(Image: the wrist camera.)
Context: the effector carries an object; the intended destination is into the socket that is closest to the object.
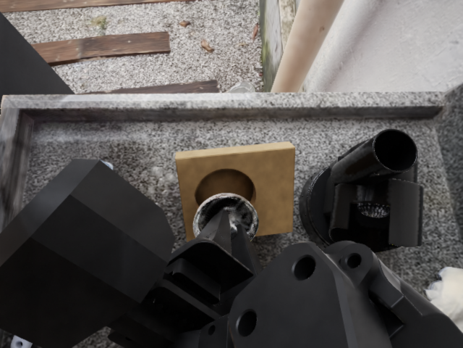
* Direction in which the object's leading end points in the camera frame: [-0.13, -0.39, 0.91]
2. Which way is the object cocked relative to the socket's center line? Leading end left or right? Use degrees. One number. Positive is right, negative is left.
0
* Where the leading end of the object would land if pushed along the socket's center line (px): (222, 206)
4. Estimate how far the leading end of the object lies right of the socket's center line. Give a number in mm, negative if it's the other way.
-3.8
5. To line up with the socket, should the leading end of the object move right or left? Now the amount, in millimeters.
3.8 mm right
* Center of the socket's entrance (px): (225, 197)
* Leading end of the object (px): (225, 219)
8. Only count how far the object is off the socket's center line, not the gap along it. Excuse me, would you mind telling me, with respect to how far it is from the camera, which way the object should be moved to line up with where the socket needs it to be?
Nearer the camera
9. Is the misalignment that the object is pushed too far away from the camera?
Yes
